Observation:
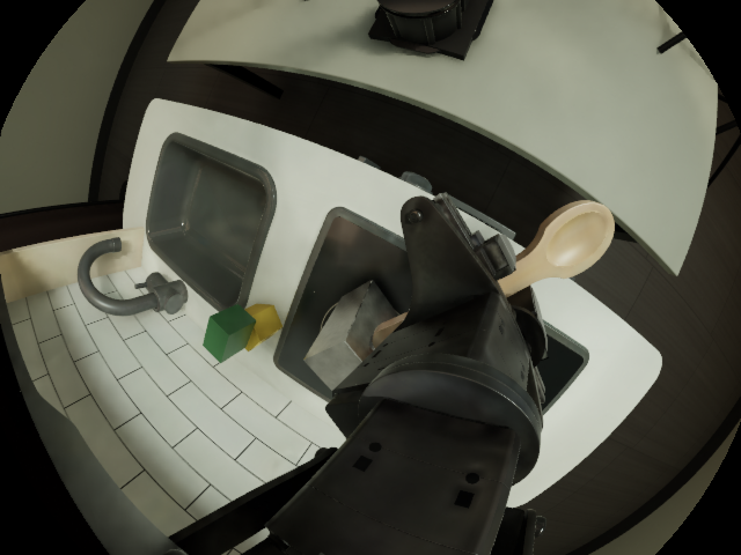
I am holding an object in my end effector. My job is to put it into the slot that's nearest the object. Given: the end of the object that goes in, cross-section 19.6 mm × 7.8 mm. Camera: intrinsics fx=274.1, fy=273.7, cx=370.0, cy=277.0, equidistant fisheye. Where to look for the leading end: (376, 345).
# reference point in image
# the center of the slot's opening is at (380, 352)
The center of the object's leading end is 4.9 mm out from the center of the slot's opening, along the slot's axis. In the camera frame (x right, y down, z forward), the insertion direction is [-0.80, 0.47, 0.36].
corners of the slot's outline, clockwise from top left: (371, 334), (391, 359), (389, 370), (368, 344)
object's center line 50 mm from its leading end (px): (453, 308)
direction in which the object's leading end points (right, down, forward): [-0.80, 0.47, 0.37]
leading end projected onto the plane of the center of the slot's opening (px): (369, 348)
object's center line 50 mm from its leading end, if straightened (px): (453, 307)
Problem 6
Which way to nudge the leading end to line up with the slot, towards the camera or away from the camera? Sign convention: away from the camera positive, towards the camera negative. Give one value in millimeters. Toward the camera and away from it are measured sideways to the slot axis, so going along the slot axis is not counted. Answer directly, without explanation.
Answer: 10.8
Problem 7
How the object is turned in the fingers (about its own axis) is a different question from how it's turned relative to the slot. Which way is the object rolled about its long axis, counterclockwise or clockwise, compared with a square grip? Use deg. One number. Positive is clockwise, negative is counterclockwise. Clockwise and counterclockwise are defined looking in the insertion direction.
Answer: -14.0
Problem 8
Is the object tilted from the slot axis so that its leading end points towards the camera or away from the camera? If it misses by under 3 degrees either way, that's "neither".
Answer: neither
